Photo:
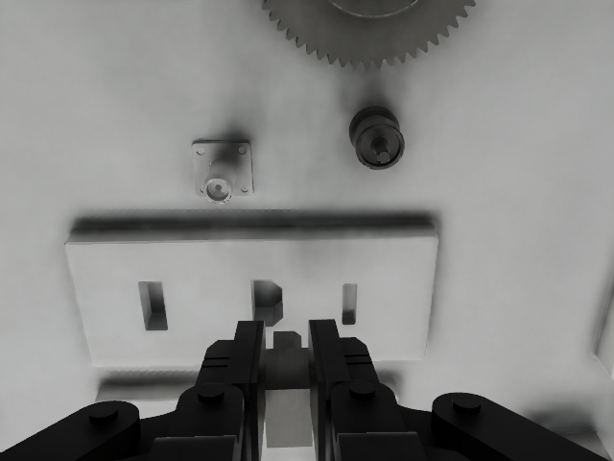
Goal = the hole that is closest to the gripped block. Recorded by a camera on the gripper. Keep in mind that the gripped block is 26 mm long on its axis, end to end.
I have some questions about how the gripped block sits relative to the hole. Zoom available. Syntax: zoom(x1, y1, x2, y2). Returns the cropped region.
zoom(140, 211, 390, 461)
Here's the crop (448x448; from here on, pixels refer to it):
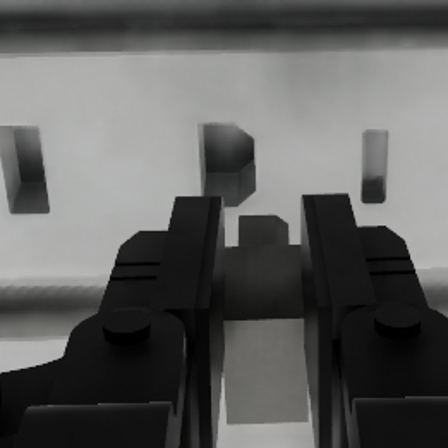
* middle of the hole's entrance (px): (227, 166)
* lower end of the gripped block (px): (265, 254)
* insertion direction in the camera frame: [-0.02, -0.47, 0.88]
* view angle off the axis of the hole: 35.1°
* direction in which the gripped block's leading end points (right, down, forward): [-0.03, -0.49, 0.87]
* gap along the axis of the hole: 22.6 mm
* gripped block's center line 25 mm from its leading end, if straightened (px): (264, 366)
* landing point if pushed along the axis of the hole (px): (265, 174)
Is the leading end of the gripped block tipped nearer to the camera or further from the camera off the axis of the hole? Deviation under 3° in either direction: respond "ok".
ok
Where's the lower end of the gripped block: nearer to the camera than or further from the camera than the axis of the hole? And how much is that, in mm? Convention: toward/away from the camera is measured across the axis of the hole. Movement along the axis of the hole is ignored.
further, 1.6 mm
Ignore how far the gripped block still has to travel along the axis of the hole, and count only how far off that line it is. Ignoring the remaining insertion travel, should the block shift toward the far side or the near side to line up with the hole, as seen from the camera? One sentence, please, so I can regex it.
It should shift toward the near side.
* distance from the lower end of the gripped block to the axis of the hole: 7.1 mm
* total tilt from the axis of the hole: 1.4°
